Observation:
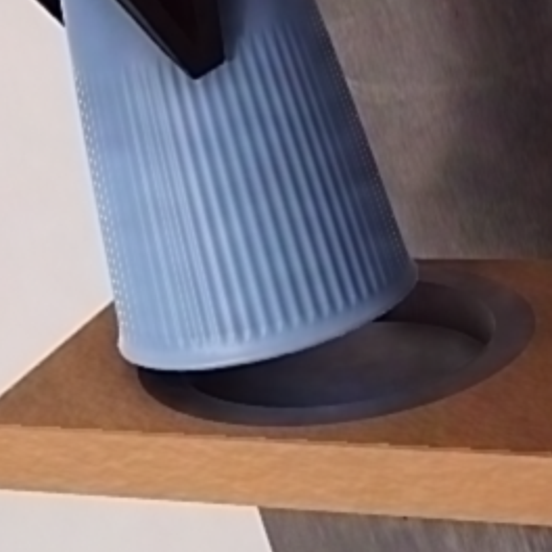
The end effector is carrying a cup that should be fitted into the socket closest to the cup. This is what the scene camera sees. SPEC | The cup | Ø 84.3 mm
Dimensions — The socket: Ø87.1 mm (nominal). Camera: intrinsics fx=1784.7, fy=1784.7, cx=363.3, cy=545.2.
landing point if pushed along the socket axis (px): (272, 336)

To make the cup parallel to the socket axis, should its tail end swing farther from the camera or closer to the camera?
closer

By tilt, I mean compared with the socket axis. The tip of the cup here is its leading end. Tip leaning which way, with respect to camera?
Toward the camera.
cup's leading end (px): (268, 309)

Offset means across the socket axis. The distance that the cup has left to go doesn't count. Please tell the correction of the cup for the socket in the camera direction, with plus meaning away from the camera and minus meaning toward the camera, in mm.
-8 mm

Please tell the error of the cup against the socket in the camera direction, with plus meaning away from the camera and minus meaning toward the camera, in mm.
+8 mm
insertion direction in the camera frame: [0.12, 0.87, 0.48]
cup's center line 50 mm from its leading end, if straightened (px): (240, 130)
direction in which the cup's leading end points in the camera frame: [0.23, 0.87, 0.43]

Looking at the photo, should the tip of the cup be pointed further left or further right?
It should be pointed further left.

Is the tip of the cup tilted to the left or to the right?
The tip is tilted to the right.
